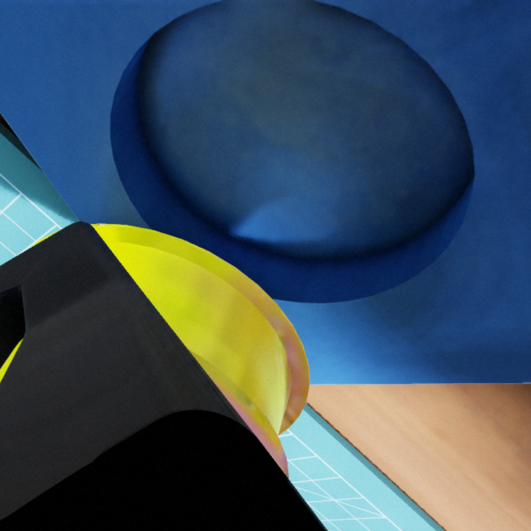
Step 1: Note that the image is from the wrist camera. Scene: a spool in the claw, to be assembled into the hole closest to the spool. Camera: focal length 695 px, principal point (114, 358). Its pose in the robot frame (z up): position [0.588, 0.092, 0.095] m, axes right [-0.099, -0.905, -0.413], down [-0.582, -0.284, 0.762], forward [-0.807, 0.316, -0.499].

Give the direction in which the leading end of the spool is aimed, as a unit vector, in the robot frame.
[-0.08, 0.04, -1.00]
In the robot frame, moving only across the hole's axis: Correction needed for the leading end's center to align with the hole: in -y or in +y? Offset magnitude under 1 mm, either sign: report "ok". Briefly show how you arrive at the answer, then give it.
Move right ≈ 4.9 mm, along [-0.29, -0.96, 0.00]
Move away from the camera ≈ -22.4 mm, along [-0.96, 0.29, 0.00]
y: 4.9 × -0.96 + -22.4 × 0.29 = -11.2 mm
=> -y
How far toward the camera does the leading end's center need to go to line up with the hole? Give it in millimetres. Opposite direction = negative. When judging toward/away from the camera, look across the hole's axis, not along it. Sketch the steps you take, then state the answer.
Leading end at (150, 352), hole at (273, 177)
Gap along the axis ≈ 21.1 mm
Pushed straight in, it lands at (198, 257)
Its miss has a component of 103.6 px away from the camera
Scale that way ≈ 4.62 px/mm
Offset = 103.6 / 4.62 = 22.4 mm
=> 22.4
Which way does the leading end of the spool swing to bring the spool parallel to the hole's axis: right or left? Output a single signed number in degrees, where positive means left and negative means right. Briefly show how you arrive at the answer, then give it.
Leading end at (150, 352)
10 mm back along its center line: (126, 401)
If it were straight, that would be at (124, 403)
The difference has a component of 1.0 px right
At about 6.82 px/mm, that's 1.0 / 6.82 = 0.1 mm
Its back end leans asin(0.1 / 10) = 1° that way, so its leading end points left
=> -1
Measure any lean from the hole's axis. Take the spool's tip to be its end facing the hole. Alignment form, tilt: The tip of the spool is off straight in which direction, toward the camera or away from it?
The tip is off straight by 5° away from the camera.
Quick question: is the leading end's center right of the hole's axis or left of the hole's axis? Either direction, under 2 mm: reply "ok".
Left
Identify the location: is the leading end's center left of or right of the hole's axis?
Left
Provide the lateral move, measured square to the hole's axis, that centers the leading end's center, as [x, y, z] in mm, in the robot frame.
[20.0, -11.2, 0.0]
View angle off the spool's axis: 53 deg
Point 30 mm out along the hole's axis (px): (198, 336)
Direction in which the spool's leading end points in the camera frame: [0.38, -0.72, 0.57]
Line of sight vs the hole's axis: 42 deg
